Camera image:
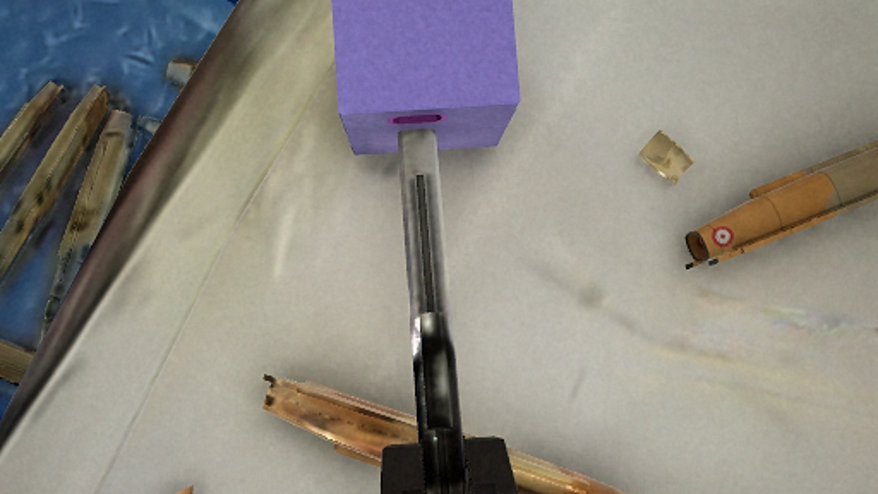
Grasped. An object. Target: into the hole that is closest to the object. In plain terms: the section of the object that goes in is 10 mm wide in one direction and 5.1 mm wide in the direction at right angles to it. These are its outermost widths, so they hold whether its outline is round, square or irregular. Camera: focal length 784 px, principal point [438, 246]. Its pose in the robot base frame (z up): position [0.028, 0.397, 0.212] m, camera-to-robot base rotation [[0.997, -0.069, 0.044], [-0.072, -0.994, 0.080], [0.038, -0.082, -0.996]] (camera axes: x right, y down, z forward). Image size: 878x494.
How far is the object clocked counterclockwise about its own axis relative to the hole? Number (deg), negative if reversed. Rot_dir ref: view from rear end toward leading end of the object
0
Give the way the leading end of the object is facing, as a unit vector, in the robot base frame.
[0.00, 0.96, -0.29]
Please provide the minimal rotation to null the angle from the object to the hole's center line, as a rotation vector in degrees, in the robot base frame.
[17, 0, 0]
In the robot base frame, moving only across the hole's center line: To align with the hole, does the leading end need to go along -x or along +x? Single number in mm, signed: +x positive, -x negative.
0.6
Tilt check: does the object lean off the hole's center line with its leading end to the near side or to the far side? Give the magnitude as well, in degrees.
17 degrees to the far side
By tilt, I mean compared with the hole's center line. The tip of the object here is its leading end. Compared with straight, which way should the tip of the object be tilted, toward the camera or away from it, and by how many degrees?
Toward the camera, 17°
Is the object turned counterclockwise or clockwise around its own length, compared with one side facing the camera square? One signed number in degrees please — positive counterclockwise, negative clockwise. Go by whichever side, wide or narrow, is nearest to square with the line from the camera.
-2
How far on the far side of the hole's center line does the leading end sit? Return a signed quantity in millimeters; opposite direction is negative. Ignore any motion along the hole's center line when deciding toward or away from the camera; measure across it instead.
-2.0
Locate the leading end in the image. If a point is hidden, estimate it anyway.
[416, 134]
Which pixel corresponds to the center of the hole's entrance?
[417, 119]
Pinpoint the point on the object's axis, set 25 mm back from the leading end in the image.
[423, 221]
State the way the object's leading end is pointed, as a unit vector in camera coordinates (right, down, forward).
[-0.08, -0.93, 0.36]
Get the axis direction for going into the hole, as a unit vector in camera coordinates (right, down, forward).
[-0.07, -0.99, 0.08]
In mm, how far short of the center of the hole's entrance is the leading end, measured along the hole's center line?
4.4 mm
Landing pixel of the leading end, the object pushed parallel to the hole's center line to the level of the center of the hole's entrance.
[415, 117]
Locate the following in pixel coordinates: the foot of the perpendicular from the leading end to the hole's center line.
[418, 135]
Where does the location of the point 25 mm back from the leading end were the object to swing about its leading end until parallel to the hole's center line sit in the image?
[423, 229]
